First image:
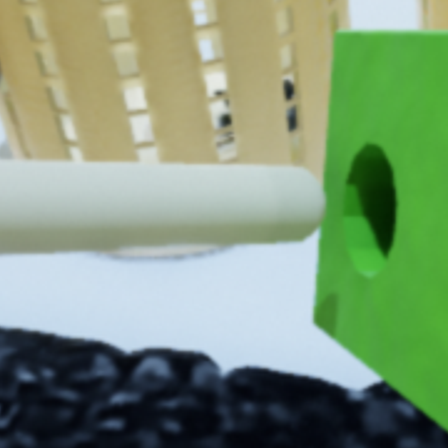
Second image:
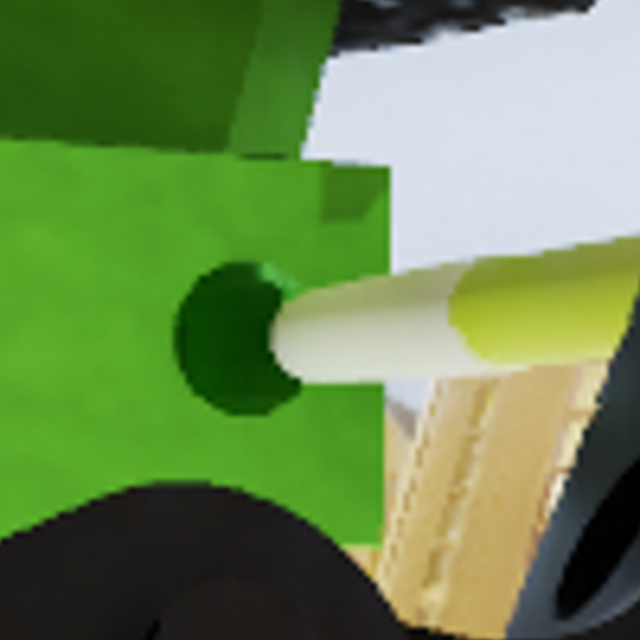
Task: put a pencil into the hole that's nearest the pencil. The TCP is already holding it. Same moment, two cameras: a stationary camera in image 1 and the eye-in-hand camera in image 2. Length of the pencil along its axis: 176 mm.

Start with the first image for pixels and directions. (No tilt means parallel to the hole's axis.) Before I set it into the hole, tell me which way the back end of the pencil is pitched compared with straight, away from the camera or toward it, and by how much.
Toward the camera by 13°
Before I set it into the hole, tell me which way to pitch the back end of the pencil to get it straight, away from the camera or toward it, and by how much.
Away from the camera by 13°
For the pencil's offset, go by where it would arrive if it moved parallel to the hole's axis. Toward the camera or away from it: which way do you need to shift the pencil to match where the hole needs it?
Toward
